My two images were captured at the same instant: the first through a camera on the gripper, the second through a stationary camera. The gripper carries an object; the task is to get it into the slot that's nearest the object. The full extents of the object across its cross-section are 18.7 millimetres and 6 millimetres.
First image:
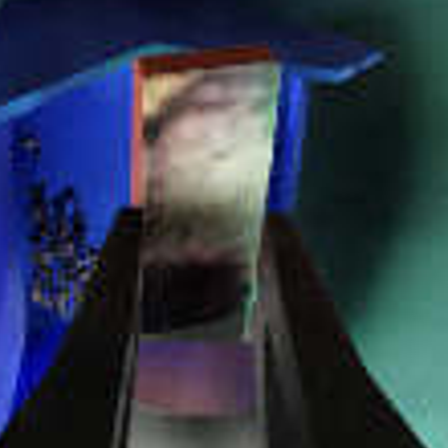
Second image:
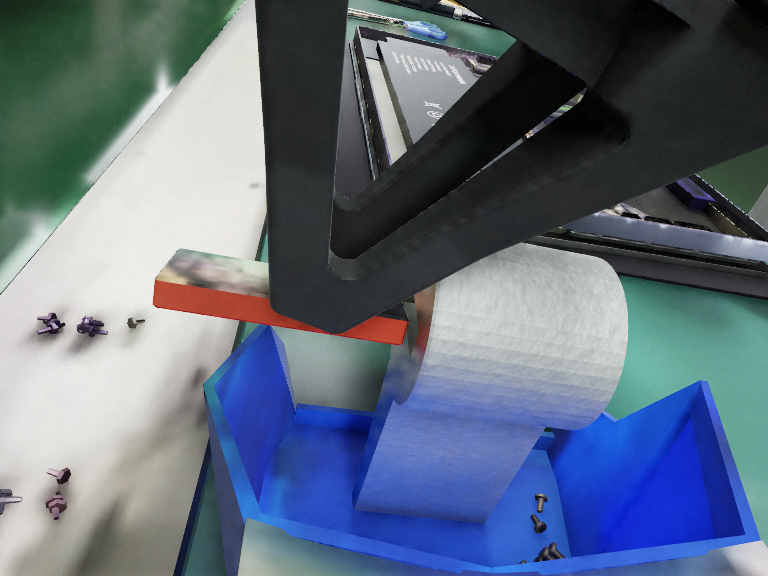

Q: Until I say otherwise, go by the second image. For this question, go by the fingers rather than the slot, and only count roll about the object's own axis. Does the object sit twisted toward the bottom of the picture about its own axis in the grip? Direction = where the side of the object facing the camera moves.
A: no

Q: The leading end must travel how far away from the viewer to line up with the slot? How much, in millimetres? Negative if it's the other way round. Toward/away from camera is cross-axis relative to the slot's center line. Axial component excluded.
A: -0.1

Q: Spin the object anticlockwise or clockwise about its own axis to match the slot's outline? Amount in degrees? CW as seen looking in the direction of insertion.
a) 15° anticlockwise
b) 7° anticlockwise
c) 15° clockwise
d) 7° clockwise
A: c

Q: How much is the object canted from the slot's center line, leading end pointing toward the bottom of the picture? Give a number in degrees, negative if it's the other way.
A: 0

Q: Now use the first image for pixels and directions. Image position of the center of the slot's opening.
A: (191, 325)

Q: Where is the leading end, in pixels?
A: (191, 315)

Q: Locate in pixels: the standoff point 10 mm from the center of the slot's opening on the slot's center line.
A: (195, 280)

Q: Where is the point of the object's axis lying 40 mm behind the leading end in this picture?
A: (205, 104)

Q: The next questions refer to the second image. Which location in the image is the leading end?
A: (400, 314)

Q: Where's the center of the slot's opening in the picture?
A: (410, 314)

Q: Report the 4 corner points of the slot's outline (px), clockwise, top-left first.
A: (411, 274), (418, 332), (409, 359), (403, 300)

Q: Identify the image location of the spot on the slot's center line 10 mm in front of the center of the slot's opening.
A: (363, 307)

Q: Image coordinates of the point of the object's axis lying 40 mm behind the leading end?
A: (203, 281)

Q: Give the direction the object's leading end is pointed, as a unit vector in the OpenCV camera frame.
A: [0.97, 0.17, 0.18]

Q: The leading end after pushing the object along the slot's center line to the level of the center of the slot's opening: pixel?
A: (410, 315)

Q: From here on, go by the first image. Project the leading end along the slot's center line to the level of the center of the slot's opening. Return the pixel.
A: (190, 324)

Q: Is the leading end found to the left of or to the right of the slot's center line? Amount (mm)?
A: left, 0.1 mm
